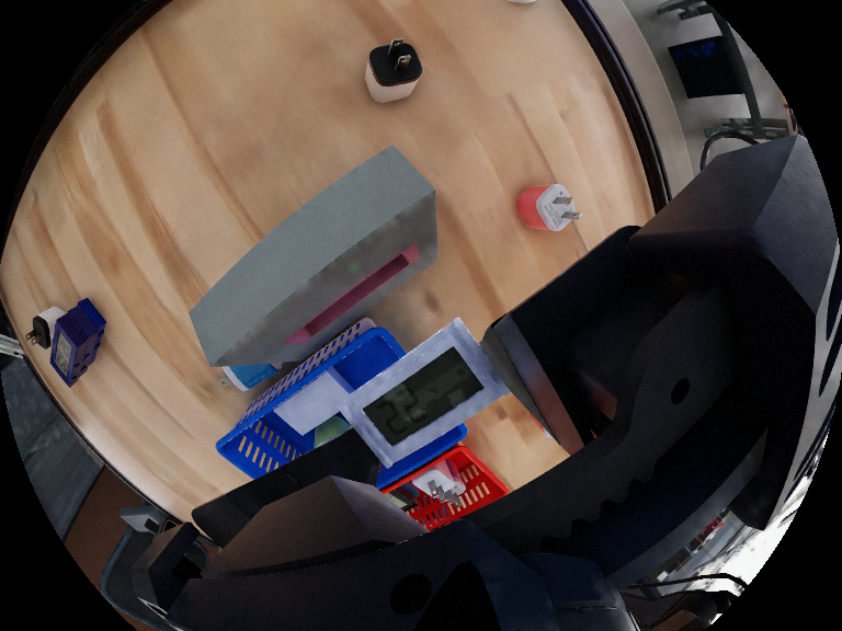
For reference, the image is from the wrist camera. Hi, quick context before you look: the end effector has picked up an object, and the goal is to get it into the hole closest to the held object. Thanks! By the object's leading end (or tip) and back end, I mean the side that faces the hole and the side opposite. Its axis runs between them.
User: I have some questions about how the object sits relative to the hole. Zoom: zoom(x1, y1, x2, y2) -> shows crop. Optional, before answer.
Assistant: zoom(160, 110, 580, 530)
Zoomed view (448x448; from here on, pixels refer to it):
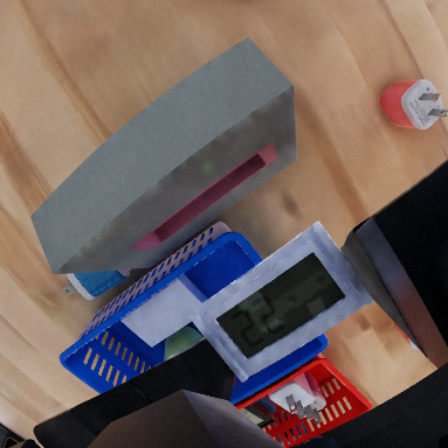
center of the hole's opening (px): x=205, y=200
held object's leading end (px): x=252, y=268
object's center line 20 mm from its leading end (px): x=285, y=312
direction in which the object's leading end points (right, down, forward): [-0.59, -0.81, 0.03]
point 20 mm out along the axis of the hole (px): x=230, y=237
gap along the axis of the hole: 37 mm
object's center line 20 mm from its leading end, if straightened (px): x=284, y=313
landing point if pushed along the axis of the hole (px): x=197, y=187
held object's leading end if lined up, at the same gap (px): x=253, y=270

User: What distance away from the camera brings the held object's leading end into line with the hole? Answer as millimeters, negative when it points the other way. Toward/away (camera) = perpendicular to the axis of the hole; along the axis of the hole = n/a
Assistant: 19

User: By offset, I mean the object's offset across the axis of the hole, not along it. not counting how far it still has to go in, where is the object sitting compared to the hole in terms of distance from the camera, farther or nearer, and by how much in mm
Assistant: nearer, 19 mm

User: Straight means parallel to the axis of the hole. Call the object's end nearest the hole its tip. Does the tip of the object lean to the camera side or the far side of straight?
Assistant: It leans to the camera side, by 5.4°.

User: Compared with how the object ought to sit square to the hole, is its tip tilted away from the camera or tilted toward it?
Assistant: Toward it

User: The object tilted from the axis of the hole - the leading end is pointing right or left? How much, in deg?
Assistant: 1.3° left

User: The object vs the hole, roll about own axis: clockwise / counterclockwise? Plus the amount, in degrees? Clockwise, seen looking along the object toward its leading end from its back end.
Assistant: 6.9° counterclockwise
